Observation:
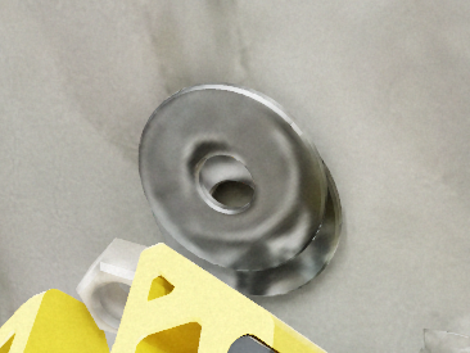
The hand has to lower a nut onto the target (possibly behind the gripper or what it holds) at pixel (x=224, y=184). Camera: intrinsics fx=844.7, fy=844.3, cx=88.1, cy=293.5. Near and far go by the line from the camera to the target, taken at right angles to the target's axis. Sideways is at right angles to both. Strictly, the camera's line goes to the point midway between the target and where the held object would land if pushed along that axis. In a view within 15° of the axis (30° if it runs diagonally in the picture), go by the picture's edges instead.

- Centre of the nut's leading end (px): (138, 278)
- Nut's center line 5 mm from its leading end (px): (127, 297)
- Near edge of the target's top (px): (289, 119)
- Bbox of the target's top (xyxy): [137, 85, 324, 272]
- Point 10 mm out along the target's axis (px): (203, 205)
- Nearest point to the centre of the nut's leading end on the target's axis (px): (112, 295)
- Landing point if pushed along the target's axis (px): (249, 167)
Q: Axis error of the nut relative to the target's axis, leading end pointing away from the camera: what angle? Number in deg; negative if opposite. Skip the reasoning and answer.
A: 2
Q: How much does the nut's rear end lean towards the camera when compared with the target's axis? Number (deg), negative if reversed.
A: 2
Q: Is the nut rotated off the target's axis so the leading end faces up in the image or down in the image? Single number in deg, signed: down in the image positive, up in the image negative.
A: -10
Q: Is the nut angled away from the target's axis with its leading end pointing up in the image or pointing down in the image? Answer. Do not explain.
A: Up
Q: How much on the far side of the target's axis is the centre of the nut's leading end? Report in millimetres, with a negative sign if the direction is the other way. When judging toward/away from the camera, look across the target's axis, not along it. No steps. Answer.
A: -7.6
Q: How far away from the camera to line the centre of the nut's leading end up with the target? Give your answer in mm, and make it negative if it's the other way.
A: 7.6
